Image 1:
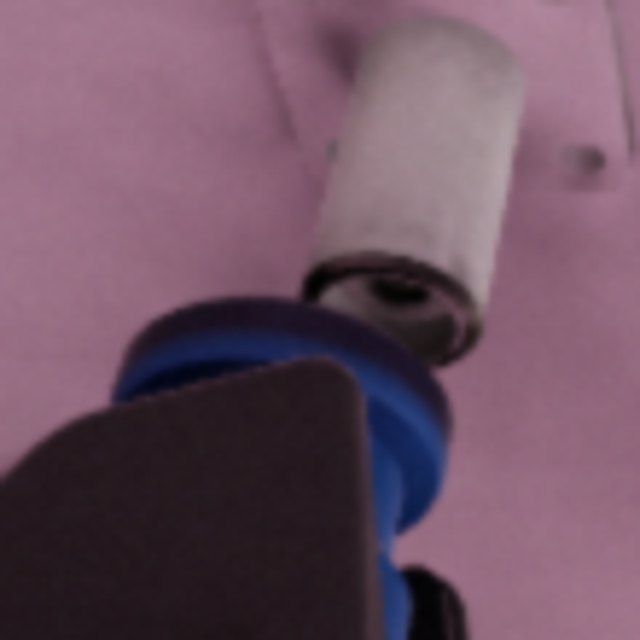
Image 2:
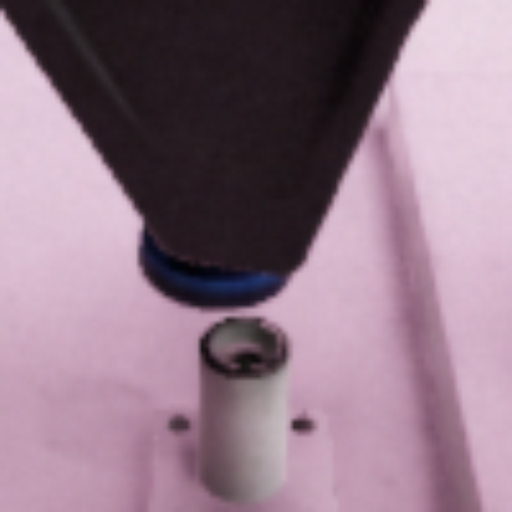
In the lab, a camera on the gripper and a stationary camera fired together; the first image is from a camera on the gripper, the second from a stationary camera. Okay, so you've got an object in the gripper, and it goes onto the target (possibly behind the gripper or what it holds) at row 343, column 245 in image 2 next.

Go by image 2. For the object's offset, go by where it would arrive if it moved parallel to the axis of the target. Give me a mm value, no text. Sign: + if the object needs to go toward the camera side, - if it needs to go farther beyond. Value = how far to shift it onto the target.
3
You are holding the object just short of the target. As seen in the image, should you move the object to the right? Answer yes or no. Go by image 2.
Yes
